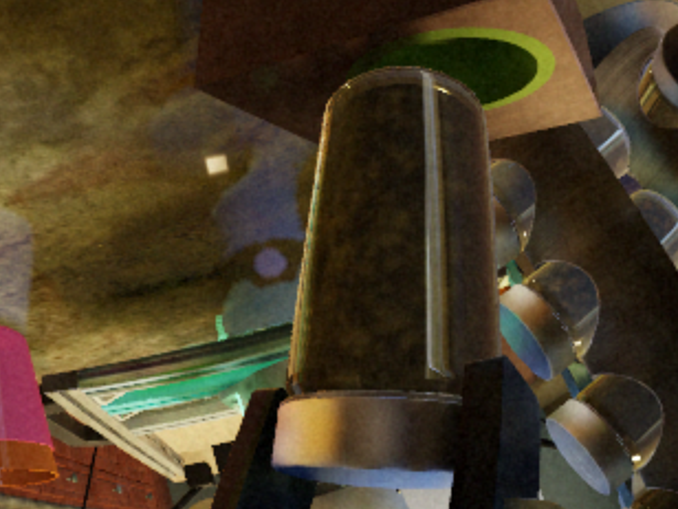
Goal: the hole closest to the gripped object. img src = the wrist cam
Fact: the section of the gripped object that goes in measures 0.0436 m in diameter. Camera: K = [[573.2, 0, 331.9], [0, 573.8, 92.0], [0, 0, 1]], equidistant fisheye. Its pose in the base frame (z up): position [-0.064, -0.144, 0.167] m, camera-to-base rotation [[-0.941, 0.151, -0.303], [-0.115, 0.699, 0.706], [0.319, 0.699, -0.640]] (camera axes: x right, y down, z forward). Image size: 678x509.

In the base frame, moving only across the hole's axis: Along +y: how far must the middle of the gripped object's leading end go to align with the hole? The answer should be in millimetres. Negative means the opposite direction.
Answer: -1.6
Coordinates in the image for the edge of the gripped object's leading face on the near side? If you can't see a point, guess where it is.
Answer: [398, 62]
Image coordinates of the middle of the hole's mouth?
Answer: [451, 79]
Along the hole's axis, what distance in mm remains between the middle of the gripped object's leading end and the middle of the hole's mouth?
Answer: 11.6 mm
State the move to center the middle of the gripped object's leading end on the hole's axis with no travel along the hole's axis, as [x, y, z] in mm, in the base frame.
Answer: [-13.1, -1.6, 4.3]
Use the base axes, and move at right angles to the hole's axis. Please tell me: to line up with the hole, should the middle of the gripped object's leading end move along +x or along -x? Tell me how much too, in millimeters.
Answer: -x, 13.1 mm
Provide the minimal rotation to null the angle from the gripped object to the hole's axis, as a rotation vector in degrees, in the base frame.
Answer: [-18, -8, 8]
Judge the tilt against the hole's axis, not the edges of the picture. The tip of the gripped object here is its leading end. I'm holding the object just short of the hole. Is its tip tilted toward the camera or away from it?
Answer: Away from the camera.
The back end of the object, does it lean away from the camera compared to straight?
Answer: No
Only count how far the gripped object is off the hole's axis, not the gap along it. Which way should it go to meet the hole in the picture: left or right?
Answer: Right
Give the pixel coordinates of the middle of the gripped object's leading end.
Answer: [404, 119]
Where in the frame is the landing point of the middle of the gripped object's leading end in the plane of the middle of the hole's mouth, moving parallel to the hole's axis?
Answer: [402, 79]
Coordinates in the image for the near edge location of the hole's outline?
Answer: [451, 38]
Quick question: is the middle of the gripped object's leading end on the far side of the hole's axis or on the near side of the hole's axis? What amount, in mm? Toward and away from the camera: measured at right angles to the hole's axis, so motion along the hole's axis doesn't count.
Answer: near side, 2.6 mm
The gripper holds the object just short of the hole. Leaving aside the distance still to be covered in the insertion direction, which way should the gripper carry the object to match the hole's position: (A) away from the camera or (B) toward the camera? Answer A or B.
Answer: A
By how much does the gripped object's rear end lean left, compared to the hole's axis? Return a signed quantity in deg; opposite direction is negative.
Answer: 3
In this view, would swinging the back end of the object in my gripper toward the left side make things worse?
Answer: Yes
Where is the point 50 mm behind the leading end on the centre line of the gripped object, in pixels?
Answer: [398, 291]
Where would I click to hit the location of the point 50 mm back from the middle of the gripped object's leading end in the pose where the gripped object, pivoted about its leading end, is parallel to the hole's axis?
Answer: [413, 307]
